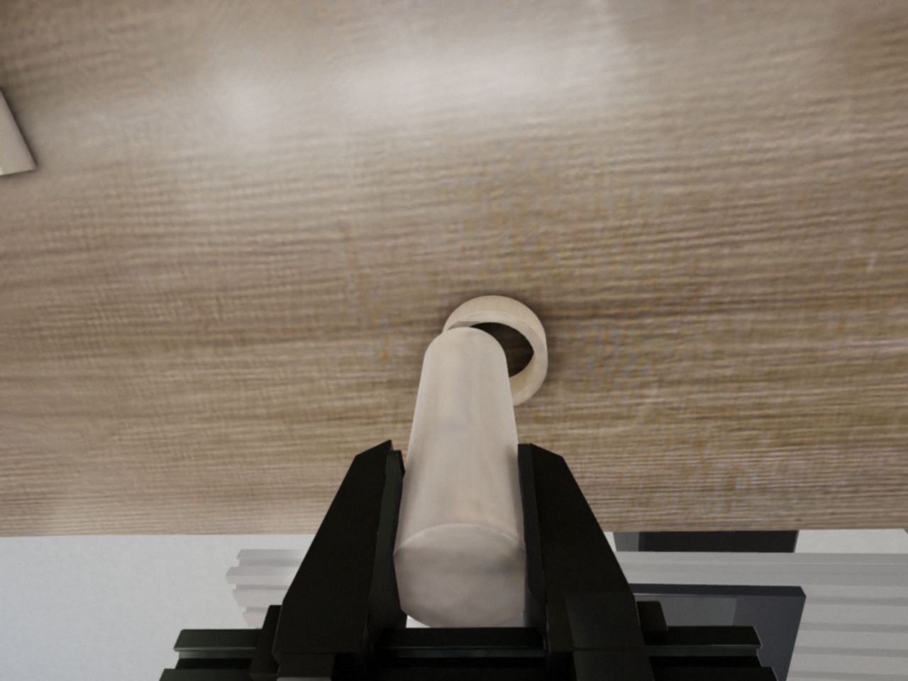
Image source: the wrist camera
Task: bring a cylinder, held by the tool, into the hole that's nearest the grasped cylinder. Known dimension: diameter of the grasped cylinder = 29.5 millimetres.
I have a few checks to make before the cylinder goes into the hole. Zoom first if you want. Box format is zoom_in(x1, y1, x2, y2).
zoom_in(270, 280, 640, 650)
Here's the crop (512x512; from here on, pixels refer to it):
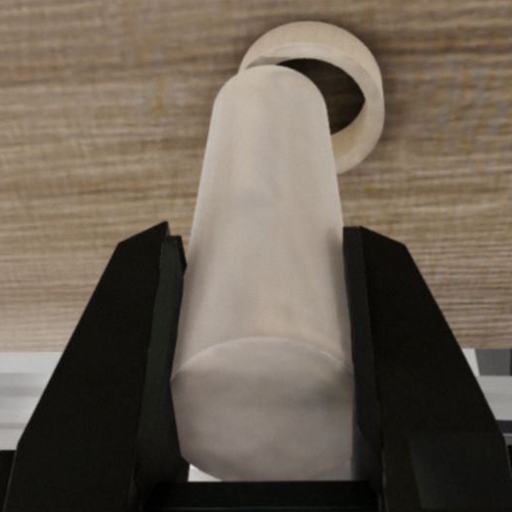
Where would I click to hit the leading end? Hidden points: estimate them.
(269, 116)
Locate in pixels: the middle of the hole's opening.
(305, 114)
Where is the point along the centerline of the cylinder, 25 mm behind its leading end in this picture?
(268, 167)
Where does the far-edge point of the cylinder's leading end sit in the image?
(262, 165)
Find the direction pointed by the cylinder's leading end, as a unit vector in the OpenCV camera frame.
[0.03, -0.42, 0.91]
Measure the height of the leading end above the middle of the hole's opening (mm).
5 mm
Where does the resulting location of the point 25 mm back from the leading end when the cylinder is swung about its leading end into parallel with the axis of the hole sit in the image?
(258, 169)
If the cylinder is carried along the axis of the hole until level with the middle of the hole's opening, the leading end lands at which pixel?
(271, 107)
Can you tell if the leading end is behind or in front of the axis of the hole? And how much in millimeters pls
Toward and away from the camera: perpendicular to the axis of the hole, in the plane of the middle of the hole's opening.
0 mm
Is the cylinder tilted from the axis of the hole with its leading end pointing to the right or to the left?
left
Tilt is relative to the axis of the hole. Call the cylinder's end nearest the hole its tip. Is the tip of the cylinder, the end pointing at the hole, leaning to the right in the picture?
No
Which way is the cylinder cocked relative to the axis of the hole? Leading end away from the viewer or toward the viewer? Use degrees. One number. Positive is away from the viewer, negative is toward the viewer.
2
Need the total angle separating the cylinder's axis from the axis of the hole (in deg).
6 deg
